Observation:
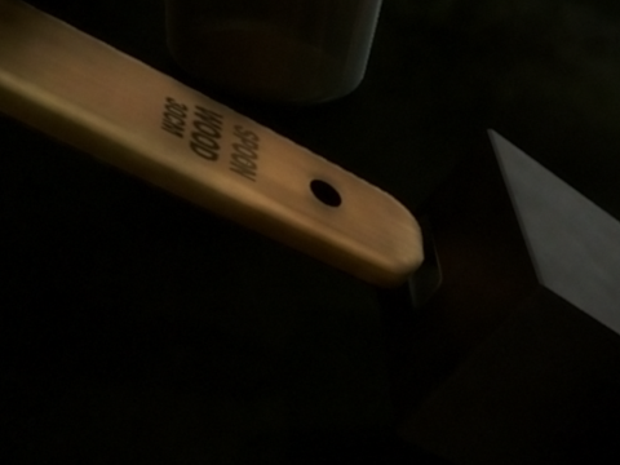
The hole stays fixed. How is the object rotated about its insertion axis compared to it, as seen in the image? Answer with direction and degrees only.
clockwise 8 degrees
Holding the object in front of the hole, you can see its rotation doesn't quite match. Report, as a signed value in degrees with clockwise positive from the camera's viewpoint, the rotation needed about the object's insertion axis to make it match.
-8 degrees
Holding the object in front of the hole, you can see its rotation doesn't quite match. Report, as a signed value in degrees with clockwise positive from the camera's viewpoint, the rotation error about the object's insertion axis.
+8 degrees
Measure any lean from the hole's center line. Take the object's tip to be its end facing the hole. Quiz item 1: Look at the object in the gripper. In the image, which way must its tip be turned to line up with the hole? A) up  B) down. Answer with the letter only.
B
